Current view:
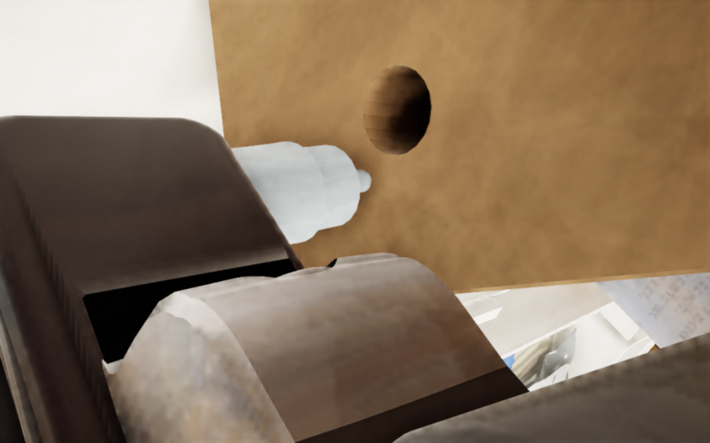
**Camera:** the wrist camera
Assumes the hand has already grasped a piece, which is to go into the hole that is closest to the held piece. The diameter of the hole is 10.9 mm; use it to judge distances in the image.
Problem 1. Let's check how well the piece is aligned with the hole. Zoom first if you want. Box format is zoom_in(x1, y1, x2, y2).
zoom_in(180, 0, 590, 410)
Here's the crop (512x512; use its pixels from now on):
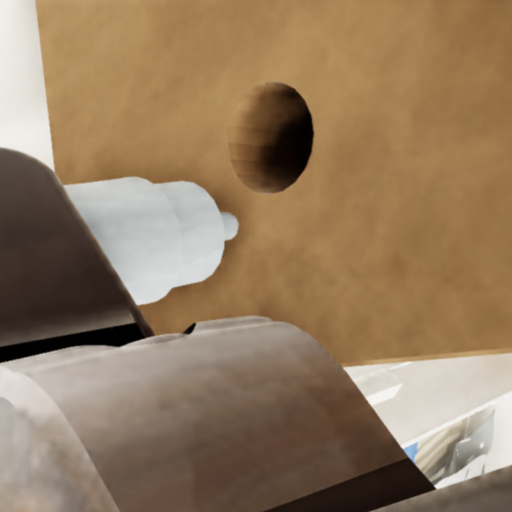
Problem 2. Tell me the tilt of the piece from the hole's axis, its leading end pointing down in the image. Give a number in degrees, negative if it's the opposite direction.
-6.3
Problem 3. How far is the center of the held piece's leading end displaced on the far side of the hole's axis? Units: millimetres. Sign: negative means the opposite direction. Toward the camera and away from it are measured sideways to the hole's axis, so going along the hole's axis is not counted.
2
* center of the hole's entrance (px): [269, 138]
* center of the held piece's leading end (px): [234, 224]
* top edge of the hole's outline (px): [272, 81]
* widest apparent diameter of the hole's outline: 113 px
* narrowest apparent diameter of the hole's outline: 84 px
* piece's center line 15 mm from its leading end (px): [119, 243]
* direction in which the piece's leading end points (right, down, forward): [0.68, -0.15, 0.72]
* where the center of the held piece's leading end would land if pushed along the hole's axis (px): [249, 224]
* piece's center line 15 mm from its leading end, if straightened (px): [117, 224]
